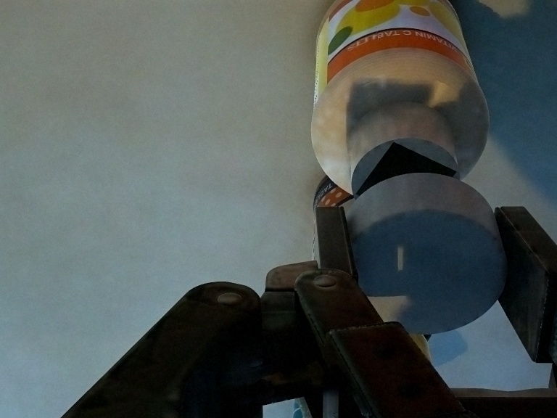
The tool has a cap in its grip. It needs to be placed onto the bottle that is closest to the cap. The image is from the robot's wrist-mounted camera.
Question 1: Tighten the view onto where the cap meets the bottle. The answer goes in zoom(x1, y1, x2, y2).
zoom(290, 70, 540, 320)
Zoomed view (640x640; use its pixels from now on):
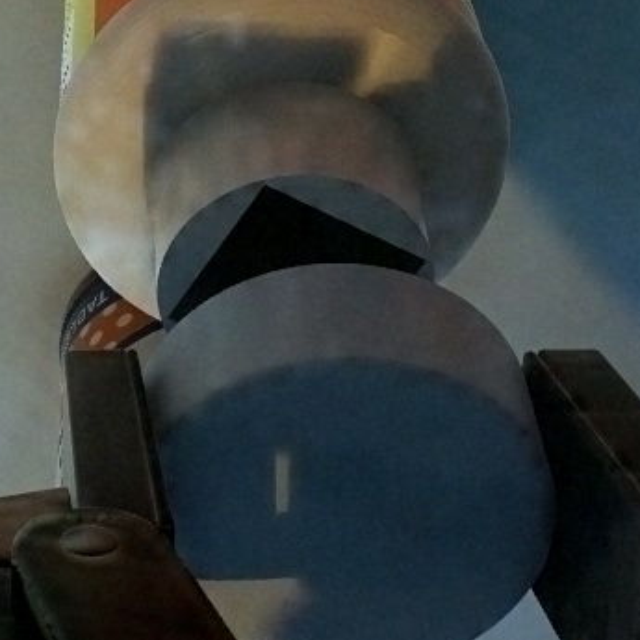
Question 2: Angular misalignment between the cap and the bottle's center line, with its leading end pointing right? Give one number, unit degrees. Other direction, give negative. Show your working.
Leading end at [327, 429]
10 mm back along its center line: [333, 492]
If it were straight, that would be at [336, 498]
The difference has a component of 2.1 px left
At about 10.62 px/mm, that's 2.1 / 10.62 = 0.2 mm
Its back end leans asin(0.2 / 10) = 1° that way, so its leading end points right
Final answer: +1
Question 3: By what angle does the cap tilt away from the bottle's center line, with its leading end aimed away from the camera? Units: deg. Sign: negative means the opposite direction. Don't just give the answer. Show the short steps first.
Leading end at [327, 429]
10 mm back along its center line: [333, 492]
If it were straight, that would be at [336, 498]
The difference has a component of 5.5 px towards the camera
At about 7.52 px/mm, that's 5.5 / 7.52 = 0.7 mm
Its back end leans asin(0.7 / 10) = 4° that way, so its leading end points away from the camera
Final answer: +4
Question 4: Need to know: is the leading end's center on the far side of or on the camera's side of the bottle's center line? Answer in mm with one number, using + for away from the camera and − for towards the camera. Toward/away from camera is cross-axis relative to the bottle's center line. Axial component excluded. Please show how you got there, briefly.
Leading end at [327, 429], bottle at [294, 290]
Gap along the axis ≈ 25.8 mm
Pushed straight on, it lands at [306, 276]
Its miss has a component of 12.0 px towards the camera
Scale that way ≈ 7.08 px/mm
Offset = 12.0 / 7.08 = 1.7 mm
Final answer: -1.7
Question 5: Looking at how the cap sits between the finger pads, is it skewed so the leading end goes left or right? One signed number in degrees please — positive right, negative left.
+6
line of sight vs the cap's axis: 38°
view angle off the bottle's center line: 37°
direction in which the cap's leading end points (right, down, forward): [0.10, -0.58, 0.81]
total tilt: 4°
